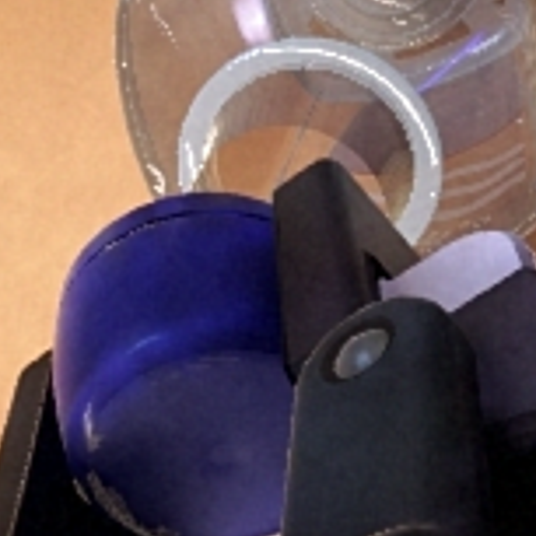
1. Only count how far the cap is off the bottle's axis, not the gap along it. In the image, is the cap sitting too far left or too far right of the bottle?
Left
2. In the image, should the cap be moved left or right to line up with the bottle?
Right
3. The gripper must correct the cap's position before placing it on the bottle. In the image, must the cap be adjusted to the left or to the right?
To the right
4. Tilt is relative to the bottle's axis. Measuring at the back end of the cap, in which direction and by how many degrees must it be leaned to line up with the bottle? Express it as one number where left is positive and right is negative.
+21°
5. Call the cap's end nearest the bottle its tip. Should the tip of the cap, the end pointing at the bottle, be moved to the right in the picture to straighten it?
Yes
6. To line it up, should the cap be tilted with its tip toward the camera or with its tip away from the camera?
Tilt it 5° with its tip away from the camera.
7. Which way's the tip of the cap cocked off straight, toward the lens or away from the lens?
Toward
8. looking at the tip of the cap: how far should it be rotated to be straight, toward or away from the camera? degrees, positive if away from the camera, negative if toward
+5°
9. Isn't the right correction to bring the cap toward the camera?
Yes
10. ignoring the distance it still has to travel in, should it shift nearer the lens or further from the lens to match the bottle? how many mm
nearer the lens, 7 mm
